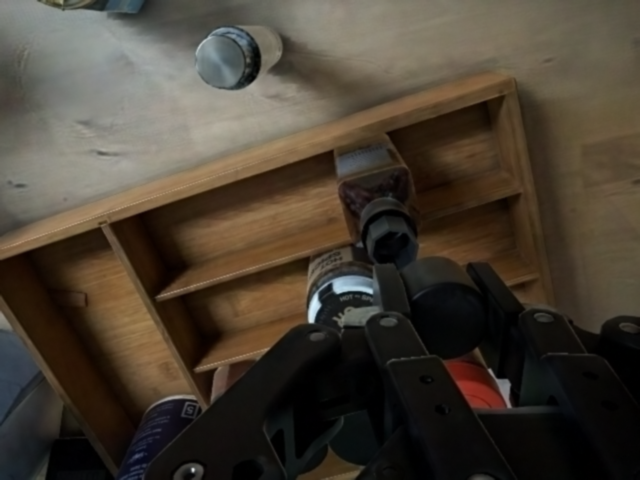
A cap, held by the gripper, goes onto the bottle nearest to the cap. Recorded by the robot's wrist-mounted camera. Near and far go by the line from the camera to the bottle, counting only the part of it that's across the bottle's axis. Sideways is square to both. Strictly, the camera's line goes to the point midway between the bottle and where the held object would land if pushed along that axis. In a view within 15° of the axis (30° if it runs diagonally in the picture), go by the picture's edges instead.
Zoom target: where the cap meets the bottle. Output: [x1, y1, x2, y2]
[320, 180, 530, 390]
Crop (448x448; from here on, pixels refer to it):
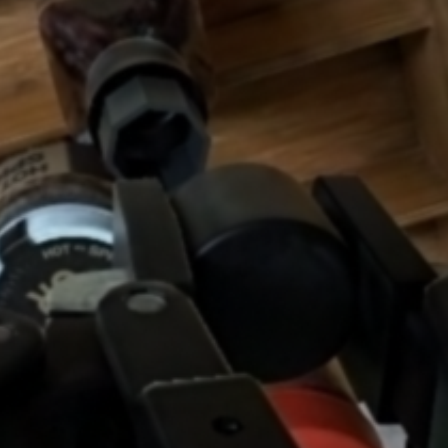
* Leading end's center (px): [238, 237]
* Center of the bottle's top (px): [158, 151]
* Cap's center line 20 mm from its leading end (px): [268, 304]
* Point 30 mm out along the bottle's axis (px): [181, 221]
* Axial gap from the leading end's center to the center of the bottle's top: 48.6 mm
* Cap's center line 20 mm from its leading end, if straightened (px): [267, 306]
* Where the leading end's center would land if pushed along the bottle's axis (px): [188, 119]

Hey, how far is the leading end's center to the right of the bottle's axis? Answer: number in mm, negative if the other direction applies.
7.8

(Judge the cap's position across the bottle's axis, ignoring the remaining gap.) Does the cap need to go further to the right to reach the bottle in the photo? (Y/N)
N

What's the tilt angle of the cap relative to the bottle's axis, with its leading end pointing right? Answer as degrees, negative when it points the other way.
-1

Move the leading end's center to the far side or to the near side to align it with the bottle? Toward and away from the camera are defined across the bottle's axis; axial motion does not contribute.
Far side

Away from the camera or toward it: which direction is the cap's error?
Toward the camera.

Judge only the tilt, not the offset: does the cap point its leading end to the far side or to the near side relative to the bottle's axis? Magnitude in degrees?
Far side, 1°
